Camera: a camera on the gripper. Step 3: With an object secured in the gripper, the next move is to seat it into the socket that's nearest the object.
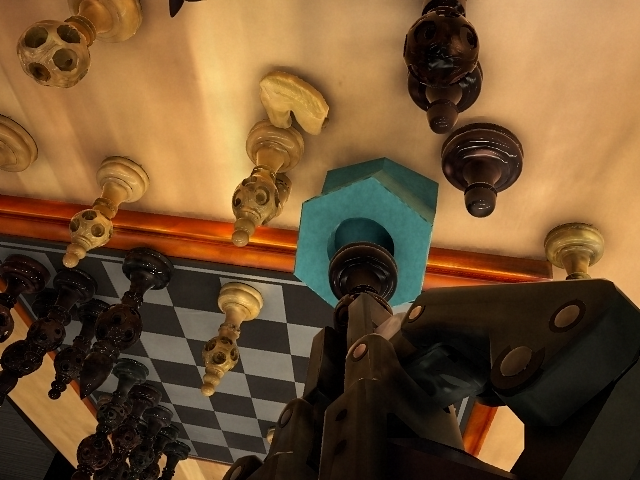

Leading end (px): [362, 272]
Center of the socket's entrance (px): [360, 250]
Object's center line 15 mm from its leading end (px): [363, 288]
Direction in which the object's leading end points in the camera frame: [0.07, -0.34, 0.94]
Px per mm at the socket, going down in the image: 2.3
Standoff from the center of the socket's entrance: 15 mm
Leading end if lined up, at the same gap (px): [354, 258]
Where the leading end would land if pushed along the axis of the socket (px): [368, 264]

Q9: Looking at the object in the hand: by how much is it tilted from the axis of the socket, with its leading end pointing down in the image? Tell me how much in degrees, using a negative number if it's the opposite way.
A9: -8

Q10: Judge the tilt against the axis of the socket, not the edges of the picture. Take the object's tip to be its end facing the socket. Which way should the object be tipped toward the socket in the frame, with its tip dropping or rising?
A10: dropping

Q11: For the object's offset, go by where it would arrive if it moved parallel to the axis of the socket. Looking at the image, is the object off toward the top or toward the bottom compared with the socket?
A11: It's off toward the bottom of the image.

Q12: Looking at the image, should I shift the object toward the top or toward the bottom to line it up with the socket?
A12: Shift it toward the top of the image.

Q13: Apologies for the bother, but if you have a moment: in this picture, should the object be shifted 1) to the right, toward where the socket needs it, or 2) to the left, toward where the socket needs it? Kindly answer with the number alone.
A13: 2

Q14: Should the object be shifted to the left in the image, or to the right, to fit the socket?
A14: It should be shifted to the left.

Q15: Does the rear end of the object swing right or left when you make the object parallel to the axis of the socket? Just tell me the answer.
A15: Left

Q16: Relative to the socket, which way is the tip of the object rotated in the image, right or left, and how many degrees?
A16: Left, 9 degrees
